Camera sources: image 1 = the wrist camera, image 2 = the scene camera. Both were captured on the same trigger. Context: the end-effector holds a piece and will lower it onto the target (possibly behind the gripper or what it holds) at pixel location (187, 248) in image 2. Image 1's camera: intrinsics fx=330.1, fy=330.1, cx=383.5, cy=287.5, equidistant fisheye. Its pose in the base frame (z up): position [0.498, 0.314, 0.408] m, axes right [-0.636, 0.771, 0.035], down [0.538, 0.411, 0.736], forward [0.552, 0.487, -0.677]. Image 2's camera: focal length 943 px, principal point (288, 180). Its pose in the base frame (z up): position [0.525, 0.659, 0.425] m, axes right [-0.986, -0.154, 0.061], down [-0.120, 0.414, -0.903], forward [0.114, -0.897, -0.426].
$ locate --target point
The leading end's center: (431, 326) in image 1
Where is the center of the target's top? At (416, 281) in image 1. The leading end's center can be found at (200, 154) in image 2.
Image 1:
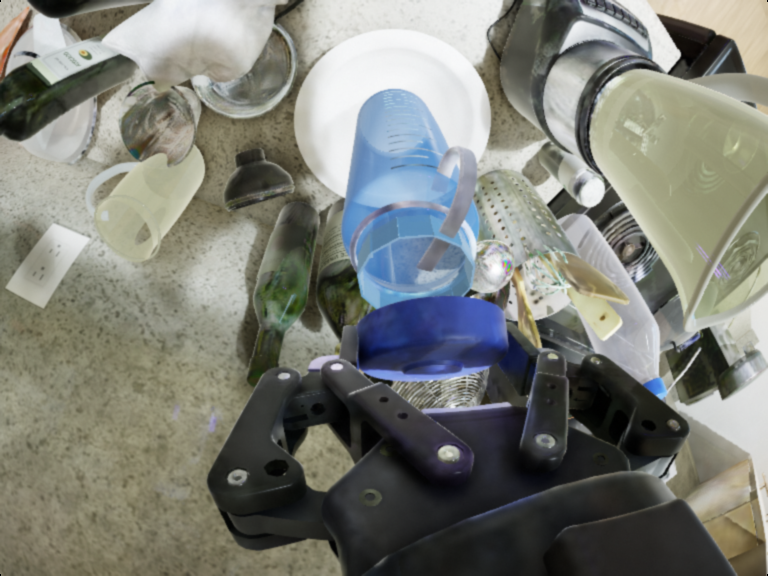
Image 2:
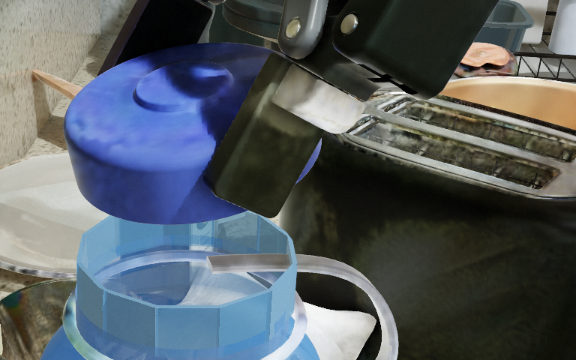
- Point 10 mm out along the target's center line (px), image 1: (418, 294)

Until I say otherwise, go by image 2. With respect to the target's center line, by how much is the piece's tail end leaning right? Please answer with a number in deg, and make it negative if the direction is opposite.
-13.3

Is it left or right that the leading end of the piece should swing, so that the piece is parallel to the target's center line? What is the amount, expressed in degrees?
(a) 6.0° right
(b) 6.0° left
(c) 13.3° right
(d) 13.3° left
d
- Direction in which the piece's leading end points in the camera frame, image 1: [-0.02, -0.88, 0.47]

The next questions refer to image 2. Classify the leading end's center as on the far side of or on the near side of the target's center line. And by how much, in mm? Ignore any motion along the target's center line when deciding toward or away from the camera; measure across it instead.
2.7 mm to the near side
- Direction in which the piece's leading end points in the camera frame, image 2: [0.16, 0.84, 0.52]
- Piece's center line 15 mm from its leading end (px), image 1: (433, 356)

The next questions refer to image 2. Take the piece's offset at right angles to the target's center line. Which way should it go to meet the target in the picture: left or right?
Left
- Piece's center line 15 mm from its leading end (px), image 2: (189, 108)
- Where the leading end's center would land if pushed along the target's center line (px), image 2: (198, 253)
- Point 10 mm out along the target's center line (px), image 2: (188, 219)
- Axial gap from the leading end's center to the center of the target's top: 32.5 mm
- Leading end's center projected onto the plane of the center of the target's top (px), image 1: (423, 279)

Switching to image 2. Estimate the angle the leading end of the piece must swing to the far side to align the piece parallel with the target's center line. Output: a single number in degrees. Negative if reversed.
-5.9

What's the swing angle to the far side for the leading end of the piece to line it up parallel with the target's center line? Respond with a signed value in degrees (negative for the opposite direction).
-5.9

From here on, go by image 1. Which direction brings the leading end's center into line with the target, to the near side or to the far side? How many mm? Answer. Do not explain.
1.0 mm to the far side

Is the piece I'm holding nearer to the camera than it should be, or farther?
It's nearer than it should be.
